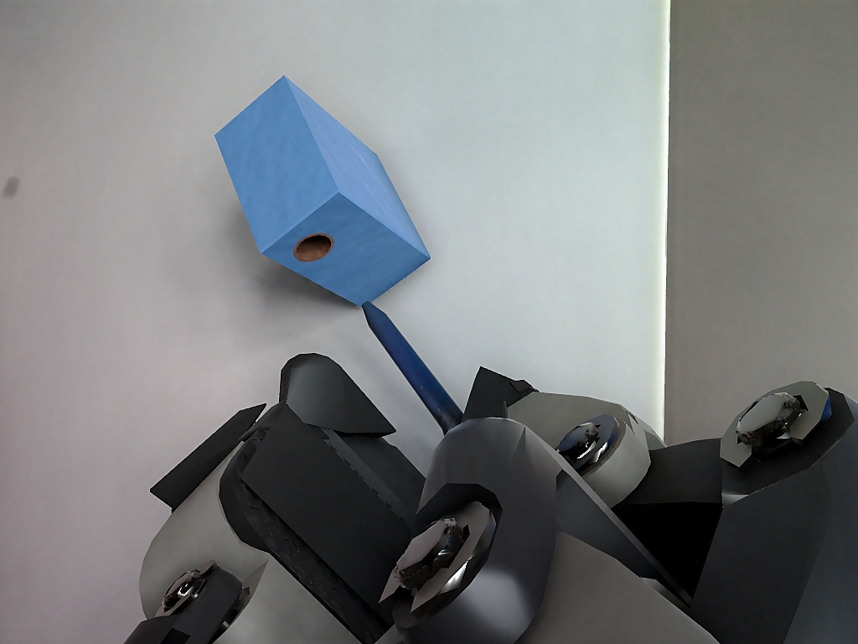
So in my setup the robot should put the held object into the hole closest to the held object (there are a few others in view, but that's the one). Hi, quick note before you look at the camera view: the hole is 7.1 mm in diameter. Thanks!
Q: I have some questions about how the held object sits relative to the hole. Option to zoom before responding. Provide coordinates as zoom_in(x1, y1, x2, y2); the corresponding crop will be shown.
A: zoom_in(220, 140, 500, 420)
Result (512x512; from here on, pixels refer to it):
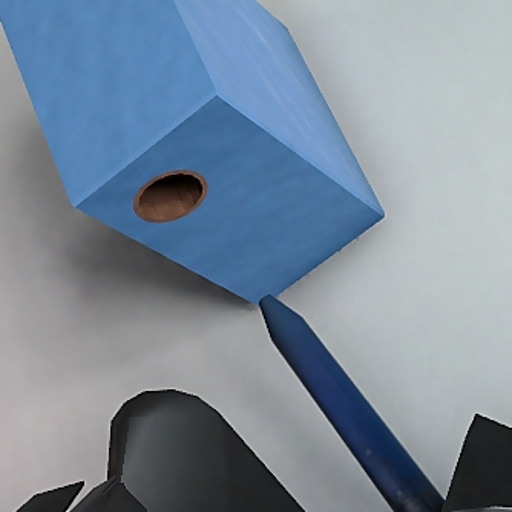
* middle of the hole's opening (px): [170, 196]
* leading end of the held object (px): [264, 299]
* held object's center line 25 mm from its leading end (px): [412, 497]
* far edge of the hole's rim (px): [179, 215]
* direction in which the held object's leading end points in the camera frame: [-0.59, -0.76, 0.29]
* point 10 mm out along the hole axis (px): [202, 269]
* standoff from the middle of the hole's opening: 17 mm
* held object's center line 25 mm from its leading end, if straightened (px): [360, 509]
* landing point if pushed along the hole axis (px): [209, 177]
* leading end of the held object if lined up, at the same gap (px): [224, 319]
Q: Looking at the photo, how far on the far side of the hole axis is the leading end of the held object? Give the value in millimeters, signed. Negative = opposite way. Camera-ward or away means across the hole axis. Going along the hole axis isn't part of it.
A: 0
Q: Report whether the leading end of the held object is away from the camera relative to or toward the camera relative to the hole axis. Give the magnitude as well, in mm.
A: 0 mm
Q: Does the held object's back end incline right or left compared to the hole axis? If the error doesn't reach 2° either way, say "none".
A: right
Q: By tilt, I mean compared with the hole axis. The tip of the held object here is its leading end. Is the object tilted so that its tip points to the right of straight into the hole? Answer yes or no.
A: no
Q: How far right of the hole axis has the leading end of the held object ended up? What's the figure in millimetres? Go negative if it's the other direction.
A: 5
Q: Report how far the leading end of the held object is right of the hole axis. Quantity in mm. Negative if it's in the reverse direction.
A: 5
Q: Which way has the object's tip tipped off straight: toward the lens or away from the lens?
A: Toward the lens, by 11°.
